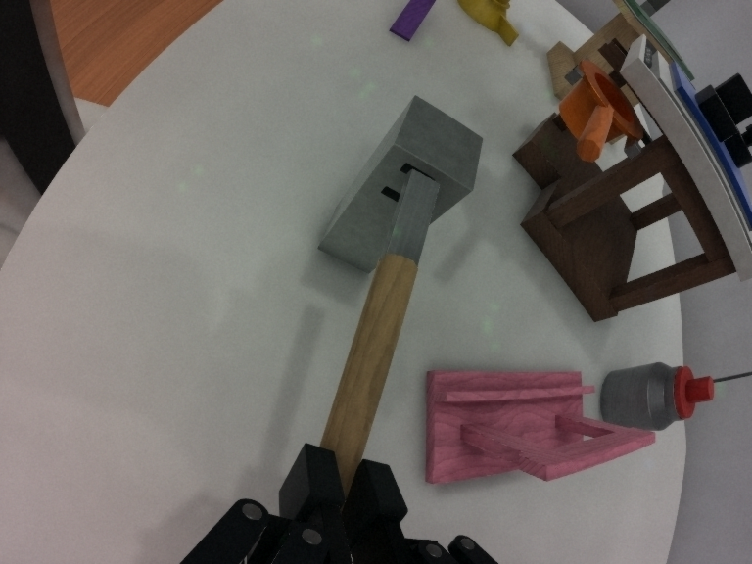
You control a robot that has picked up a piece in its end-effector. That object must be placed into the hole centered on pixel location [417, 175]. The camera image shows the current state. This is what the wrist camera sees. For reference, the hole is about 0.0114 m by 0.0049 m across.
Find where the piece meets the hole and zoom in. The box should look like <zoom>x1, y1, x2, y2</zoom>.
<zoom>370, 90, 550, 270</zoom>
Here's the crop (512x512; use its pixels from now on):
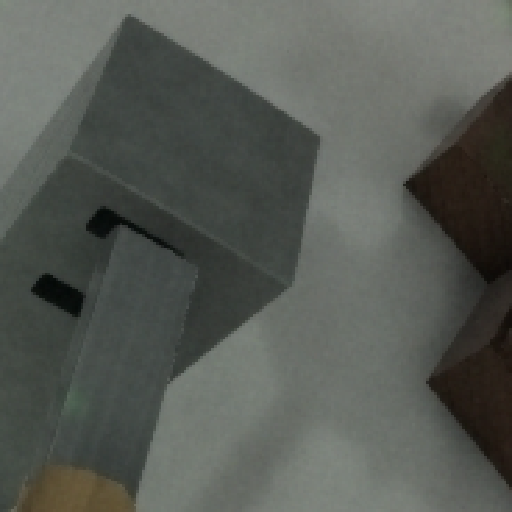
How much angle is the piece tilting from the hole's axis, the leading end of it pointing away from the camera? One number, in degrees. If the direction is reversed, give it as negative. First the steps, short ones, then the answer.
If it were straight, the piece would be seen about 48° from end-on
It's seen about 56° from end-on
Its tail end leans 56 - 48 = 8° farther from the camera, so its leading end points closer to the camera
So: -8
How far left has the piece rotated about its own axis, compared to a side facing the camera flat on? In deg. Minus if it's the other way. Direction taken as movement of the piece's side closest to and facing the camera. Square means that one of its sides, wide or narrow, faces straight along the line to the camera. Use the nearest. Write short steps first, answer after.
Across its leading end, its midline runs from (112, 228) to (191, 272)
Square to the camera, that would run from (106, 237) to (198, 264)
So it's rolled about 22° right
So: -22
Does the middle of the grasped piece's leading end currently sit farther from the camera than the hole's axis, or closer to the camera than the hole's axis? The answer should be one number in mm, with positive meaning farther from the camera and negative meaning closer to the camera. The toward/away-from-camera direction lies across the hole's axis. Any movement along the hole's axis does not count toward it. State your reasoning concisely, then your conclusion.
Leading end at (152, 250), hole at (134, 241)
Gap along the axis ≈ 6.9 mm
Pushed straight in, it lands at (166, 206)
Its miss has a component of 42.8 px closer to the camera
Scale that way ≈ 6.09 px/mm
Offset = 42.8 / 6.09 = 7.0 mm
So: -7.0
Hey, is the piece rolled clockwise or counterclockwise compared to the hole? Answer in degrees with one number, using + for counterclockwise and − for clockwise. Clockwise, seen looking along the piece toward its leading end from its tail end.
-3
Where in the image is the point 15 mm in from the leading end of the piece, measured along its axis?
(117, 370)
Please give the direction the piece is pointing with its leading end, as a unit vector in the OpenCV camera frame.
[0.29, -0.91, 0.29]
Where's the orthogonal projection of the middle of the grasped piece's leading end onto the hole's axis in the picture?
(120, 284)
